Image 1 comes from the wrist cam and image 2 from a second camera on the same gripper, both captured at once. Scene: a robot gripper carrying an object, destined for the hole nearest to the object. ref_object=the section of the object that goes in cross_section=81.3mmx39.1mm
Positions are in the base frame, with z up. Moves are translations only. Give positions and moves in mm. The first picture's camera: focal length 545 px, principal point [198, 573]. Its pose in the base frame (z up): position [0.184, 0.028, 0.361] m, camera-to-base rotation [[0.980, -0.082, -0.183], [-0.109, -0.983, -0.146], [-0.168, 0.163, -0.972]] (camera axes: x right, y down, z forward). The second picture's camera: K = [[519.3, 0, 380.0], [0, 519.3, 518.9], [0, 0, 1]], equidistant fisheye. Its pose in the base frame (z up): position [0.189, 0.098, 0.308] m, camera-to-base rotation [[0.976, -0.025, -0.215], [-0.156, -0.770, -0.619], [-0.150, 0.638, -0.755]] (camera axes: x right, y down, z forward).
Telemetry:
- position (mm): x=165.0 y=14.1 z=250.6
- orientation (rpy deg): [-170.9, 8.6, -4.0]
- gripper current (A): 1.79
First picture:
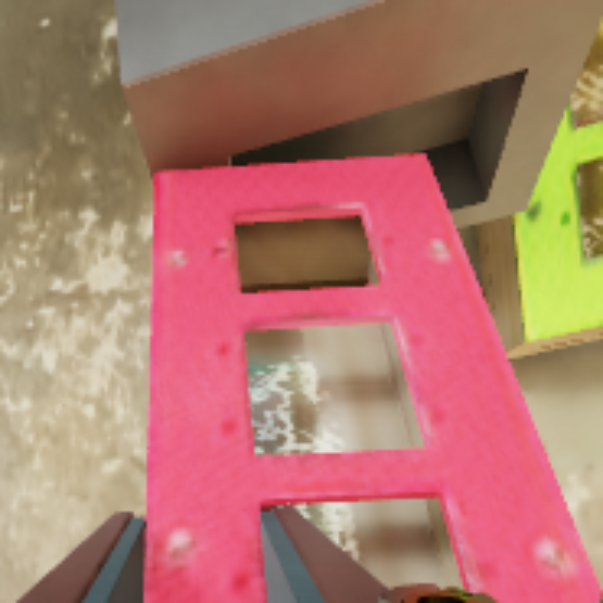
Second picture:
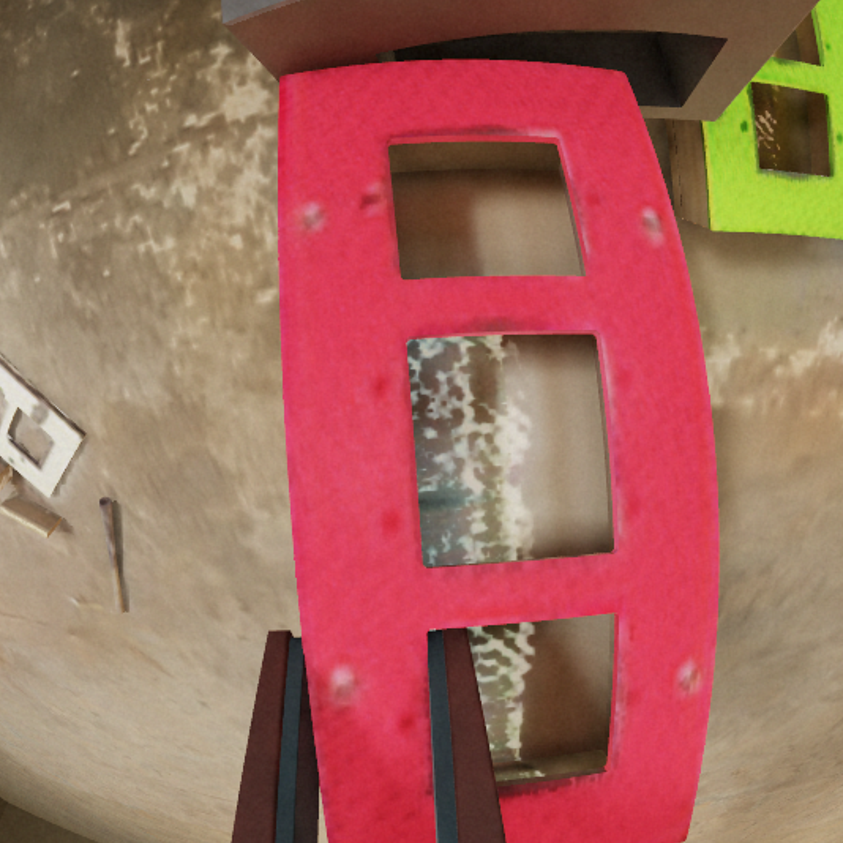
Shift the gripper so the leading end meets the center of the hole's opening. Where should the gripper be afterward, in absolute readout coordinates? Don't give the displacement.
x=191.9 y=23.3 z=251.3
